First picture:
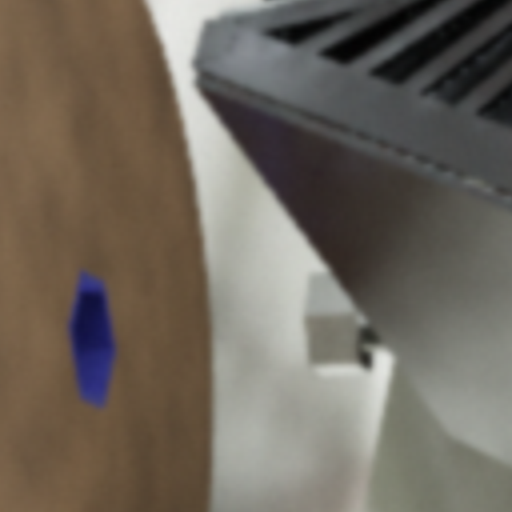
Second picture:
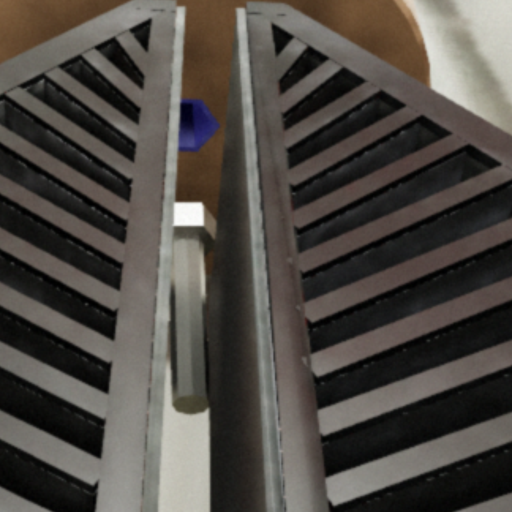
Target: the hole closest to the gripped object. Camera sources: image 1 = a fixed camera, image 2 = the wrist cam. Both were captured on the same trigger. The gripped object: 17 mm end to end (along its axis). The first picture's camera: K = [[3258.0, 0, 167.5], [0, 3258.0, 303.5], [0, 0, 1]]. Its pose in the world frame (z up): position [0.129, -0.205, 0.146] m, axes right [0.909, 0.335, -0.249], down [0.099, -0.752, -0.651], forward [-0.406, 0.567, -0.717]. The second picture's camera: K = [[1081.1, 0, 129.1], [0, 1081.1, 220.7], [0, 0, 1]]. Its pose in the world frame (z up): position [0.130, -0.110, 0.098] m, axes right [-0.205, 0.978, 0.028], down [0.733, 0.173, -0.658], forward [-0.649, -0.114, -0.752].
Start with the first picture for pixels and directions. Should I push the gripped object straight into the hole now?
Yes. It's lined up and straight, so guide it straight in.
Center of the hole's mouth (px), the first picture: [92, 339]
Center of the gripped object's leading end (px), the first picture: [315, 324]
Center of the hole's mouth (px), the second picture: [178, 125]
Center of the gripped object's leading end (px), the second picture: [184, 221]
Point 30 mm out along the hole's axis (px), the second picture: [188, 425]
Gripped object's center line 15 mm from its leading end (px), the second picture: [190, 380]
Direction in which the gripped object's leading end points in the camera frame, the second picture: [0.00, -0.77, 0.64]
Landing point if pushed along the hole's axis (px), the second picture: [181, 125]
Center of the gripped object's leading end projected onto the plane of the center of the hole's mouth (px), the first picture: [93, 335]
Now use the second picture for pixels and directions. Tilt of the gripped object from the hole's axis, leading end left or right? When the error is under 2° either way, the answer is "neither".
neither
